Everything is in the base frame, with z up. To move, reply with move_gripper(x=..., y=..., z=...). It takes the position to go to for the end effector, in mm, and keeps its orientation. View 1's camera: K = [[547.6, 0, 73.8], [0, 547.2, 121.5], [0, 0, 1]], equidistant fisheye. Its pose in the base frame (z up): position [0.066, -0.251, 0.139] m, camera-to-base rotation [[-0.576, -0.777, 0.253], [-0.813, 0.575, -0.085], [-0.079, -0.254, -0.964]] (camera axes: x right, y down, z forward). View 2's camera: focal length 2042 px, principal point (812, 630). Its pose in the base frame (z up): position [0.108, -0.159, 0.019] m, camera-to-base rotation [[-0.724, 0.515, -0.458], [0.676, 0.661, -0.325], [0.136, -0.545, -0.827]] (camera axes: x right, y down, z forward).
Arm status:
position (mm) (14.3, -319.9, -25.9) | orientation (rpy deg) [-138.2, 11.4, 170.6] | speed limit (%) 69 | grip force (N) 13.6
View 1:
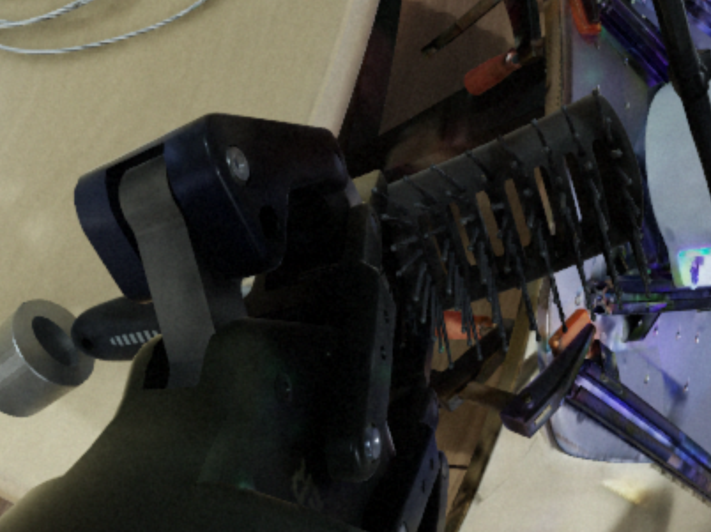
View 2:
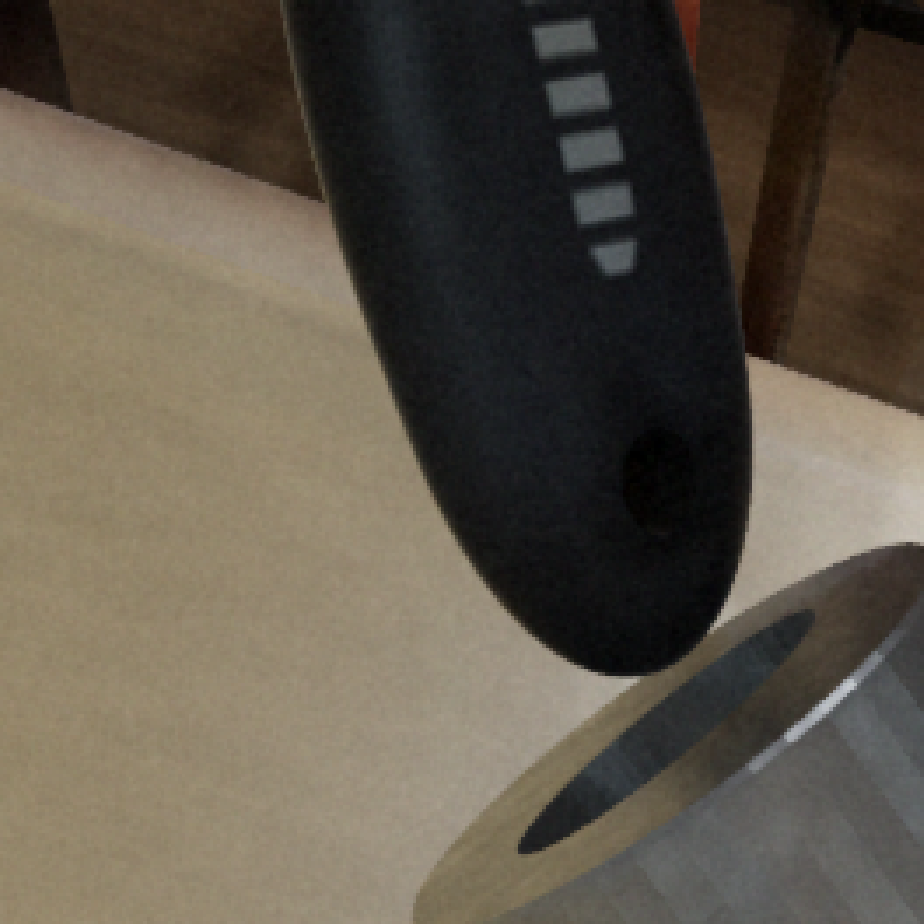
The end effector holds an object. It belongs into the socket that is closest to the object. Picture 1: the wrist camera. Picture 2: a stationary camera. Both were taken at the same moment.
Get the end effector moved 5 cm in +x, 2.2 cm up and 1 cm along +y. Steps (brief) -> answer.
Now at (14.3, -319.9, -25.9)
Move by (50.0, 10.0, 22.0)
x: 14.3 + 50.0 = 64.3
y: -319.9 + 10.0 = -309.9
z: -25.9 + 22.0 = -3.9
=> move_gripper(x=64.3, y=-309.9, z=-3.9)

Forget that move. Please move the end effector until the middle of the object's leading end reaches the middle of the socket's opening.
move_gripper(x=18.9, y=-313.4, z=-20.4)
